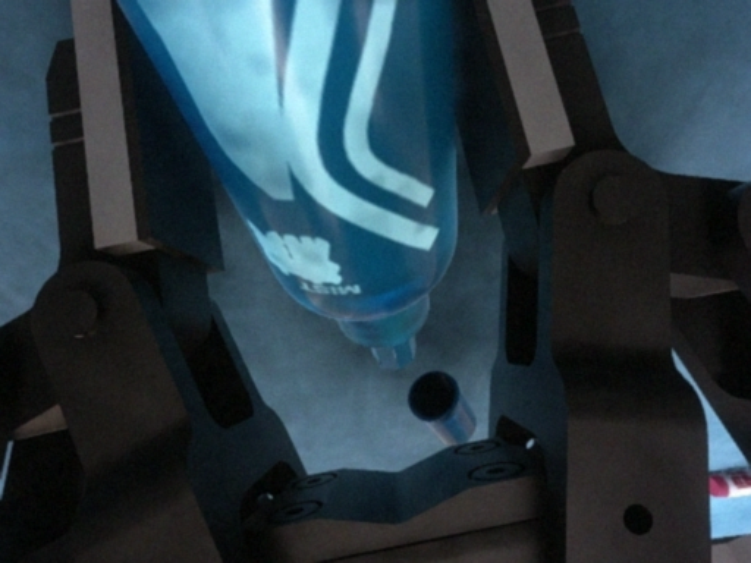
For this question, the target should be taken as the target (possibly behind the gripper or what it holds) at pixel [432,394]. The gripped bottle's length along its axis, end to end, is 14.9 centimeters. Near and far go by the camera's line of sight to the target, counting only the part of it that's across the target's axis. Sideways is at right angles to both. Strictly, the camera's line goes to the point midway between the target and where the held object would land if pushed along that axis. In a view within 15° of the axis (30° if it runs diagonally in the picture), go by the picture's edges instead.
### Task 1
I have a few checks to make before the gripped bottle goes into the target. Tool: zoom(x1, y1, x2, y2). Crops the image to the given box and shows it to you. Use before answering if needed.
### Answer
zoom(290, 200, 520, 430)
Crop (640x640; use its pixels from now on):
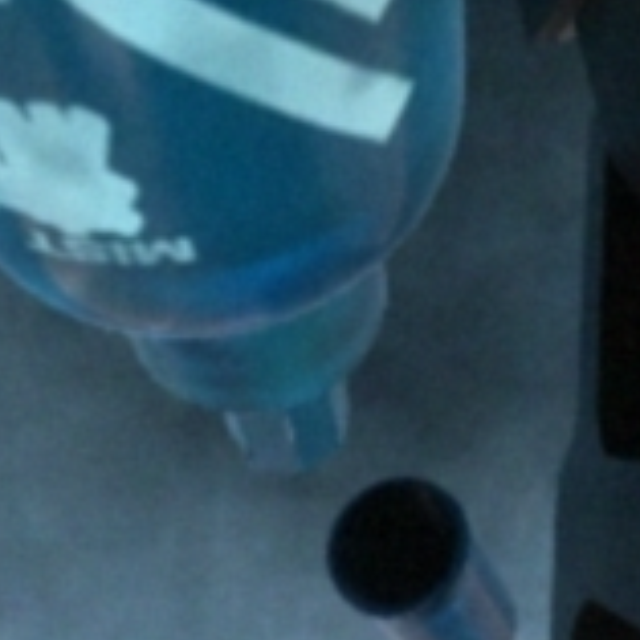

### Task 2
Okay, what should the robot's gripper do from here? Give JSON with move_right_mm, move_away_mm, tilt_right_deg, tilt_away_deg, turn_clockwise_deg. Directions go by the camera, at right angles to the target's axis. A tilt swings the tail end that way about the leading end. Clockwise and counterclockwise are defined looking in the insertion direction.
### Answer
{"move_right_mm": 1.1, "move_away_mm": -8.1, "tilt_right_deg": -11, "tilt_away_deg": 10, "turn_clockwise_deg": 0}
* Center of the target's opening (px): (394,542)
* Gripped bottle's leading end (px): (290,419)
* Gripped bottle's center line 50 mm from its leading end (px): (206,124)
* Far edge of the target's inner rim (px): (361,498)
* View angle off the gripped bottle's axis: 29 degrees
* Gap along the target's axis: 20 mm
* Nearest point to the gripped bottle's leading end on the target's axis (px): (334,461)
